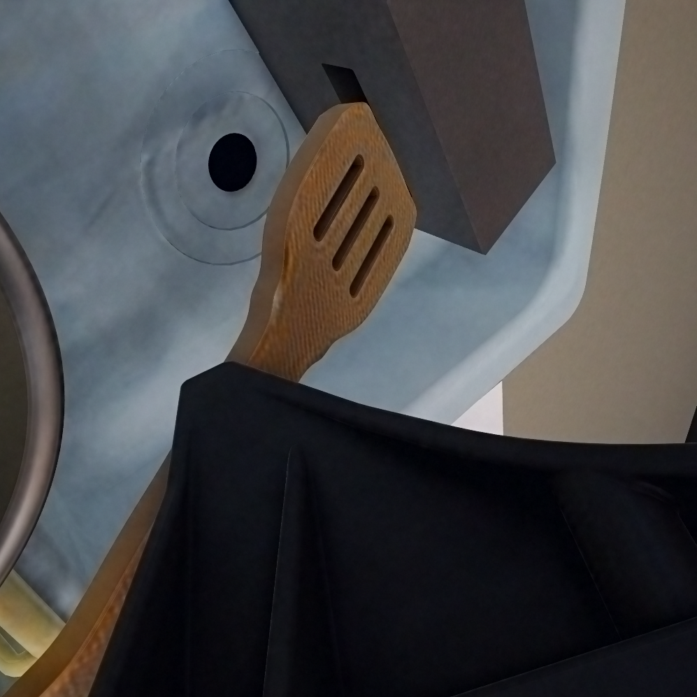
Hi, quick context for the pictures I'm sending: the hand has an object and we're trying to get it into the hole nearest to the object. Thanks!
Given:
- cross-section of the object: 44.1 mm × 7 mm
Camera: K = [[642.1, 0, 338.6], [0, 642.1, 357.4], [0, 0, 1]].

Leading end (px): (384, 159)
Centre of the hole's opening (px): (370, 135)
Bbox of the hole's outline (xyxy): [320, 62, 412, 197]
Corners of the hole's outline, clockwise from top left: (320, 62), (352, 69), (412, 197), (384, 187)
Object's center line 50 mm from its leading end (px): (298, 311)
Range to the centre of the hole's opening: 20.0 cm
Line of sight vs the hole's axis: 64°
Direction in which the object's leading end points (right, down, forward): [0.42, -0.82, 0.39]
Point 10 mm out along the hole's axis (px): (349, 160)
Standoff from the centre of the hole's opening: 13.0 mm
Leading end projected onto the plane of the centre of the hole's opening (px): (414, 122)
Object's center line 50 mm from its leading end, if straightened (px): (263, 307)

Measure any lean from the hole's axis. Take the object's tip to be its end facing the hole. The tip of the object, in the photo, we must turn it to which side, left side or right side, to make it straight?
right

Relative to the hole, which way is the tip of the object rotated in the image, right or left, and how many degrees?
Left, 7 degrees

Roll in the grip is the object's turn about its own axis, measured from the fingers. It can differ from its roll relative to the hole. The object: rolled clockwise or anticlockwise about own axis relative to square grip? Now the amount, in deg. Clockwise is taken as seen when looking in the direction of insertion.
Clockwise, 1°

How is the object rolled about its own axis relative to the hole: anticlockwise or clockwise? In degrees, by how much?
Anticlockwise, 4°

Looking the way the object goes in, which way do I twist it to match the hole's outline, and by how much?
Clockwise, 4°

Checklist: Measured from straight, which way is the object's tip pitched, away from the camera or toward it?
The tip is pitched 16° away from the camera.

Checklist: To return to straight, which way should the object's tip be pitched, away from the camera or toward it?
The tip should be pitched 16° toward the camera.

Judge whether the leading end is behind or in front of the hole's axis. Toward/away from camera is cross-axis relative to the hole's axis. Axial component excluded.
In front

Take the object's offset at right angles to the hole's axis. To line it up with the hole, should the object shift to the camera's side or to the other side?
the other side
